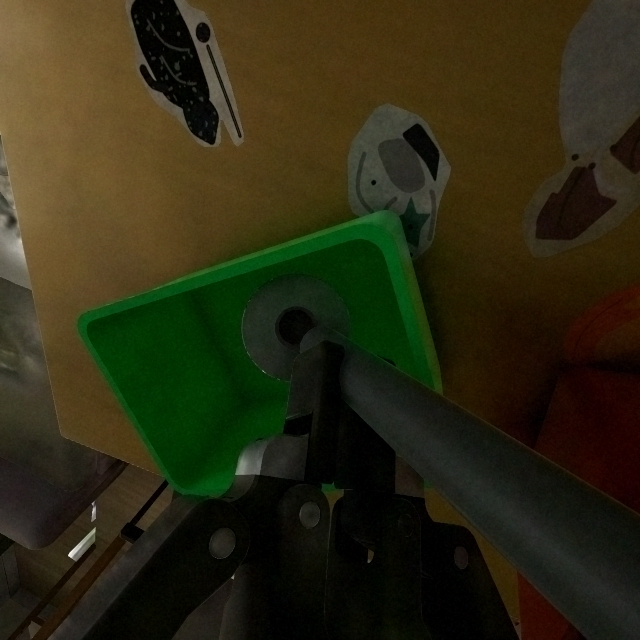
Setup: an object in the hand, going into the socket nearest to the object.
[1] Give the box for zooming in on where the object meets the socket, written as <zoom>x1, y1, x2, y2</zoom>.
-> <zoom>230, 260, 400, 430</zoom>
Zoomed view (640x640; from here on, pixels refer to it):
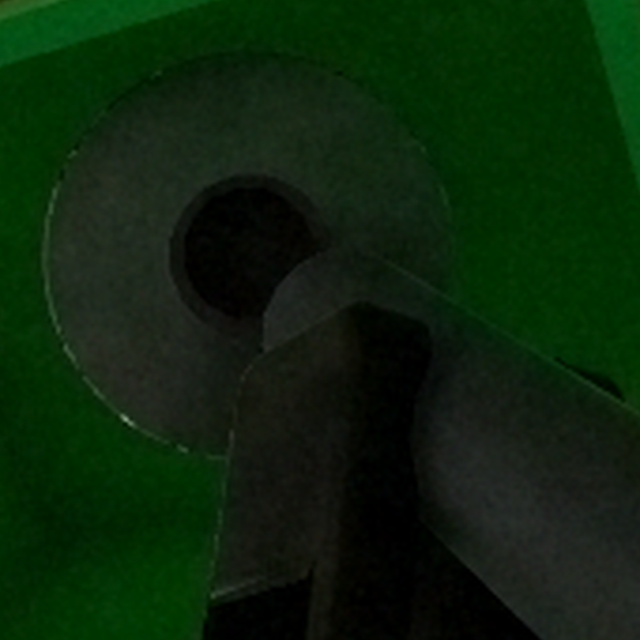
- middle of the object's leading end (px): (334, 323)
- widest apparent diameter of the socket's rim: 166 px
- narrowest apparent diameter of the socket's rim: 162 px
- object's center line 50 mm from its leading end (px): (619, 544)
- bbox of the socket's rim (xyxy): [169, 174, 332, 337]
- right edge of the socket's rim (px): (334, 255)
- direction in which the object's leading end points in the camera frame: [-0.37, -0.22, 0.90]

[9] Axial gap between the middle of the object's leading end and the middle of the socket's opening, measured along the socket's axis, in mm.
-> Can't tell exactly when looking along the axis: probably 0 to 15 mm. A look from the side would help.
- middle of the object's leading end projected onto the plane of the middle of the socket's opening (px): (329, 319)

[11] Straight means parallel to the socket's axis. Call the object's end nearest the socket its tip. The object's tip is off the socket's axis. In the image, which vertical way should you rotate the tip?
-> Down

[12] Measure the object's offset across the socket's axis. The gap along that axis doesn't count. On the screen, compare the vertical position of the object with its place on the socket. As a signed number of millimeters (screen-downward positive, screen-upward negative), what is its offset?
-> +6.5 mm

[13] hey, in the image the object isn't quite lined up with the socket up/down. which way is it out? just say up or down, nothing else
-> down

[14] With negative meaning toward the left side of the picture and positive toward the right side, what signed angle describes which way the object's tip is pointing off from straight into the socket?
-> -18°
